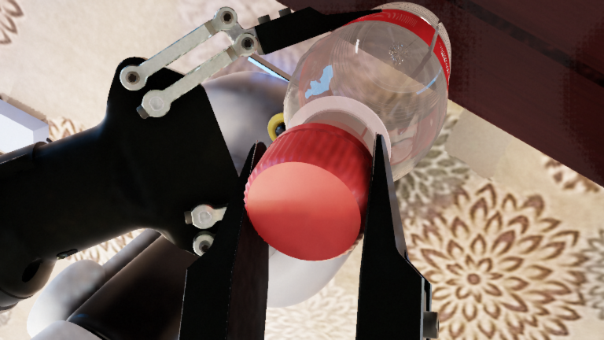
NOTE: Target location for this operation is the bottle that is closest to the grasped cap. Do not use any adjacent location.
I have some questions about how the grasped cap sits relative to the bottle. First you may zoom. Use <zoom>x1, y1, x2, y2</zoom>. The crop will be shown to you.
<zoom>210, 50, 440, 280</zoom>
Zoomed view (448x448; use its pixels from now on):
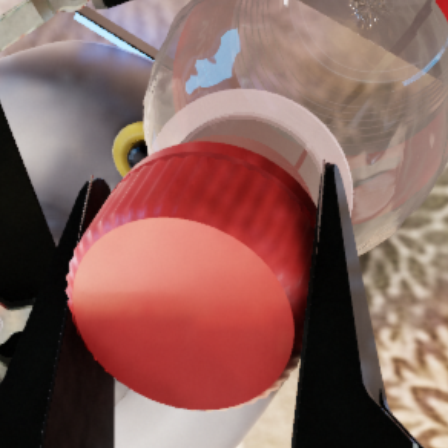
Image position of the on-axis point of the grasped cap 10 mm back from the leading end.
(196, 285)
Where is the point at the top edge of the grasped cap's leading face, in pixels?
(213, 141)
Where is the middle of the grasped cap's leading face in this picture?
(215, 246)
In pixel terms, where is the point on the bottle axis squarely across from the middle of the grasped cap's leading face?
(209, 246)
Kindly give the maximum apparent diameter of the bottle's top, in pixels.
213 px
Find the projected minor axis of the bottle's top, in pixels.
195 px
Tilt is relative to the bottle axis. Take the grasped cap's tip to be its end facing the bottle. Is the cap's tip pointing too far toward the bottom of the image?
No
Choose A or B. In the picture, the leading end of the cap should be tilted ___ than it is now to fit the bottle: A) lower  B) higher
A
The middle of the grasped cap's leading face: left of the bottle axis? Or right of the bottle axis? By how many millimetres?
right, 0.8 mm
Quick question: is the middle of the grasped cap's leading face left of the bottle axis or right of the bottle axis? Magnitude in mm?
right, 0.8 mm
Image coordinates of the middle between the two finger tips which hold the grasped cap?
(207, 172)
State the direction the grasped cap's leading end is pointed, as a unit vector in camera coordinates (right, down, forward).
[0.27, -0.48, 0.84]
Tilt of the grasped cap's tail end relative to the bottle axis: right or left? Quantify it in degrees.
right, 1 degree
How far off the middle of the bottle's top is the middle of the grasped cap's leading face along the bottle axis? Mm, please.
20.9 mm
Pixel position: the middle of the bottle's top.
(244, 195)
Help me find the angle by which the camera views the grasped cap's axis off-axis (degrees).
33 degrees
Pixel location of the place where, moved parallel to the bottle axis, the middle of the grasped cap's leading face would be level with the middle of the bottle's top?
(249, 195)
